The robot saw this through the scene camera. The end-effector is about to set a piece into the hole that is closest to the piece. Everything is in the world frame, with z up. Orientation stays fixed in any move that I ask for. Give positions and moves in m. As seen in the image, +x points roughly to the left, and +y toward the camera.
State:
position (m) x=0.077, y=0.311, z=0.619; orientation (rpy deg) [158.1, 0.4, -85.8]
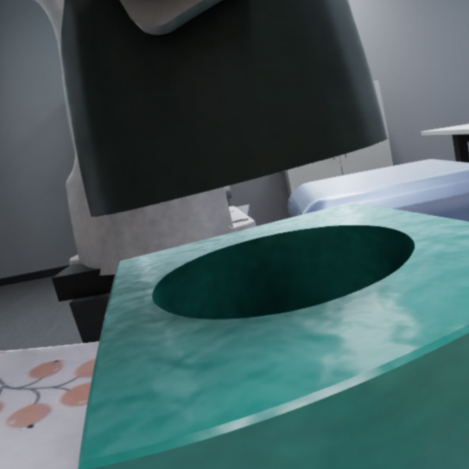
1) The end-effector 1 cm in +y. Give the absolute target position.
x=0.077, y=0.321, z=0.619
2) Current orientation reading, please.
[158.1, 0.4, -85.8]
